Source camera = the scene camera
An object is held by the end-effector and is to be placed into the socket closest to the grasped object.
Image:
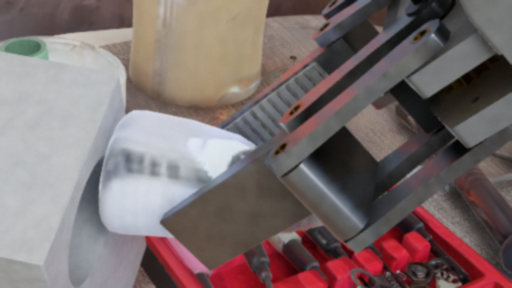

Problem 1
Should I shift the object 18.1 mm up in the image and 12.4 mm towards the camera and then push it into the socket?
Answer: No. That move goes the wrong way. Move the object 18.1 mm down in the image and 12.4 mm towards the camera. Then slide it straight in.
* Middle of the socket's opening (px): (93, 219)
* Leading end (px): (118, 169)
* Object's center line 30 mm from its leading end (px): (203, 184)
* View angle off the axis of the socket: 75°
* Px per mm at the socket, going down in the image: 3.1
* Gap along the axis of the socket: 1.3 mm
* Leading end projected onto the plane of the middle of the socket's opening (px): (114, 168)
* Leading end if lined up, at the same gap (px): (97, 220)
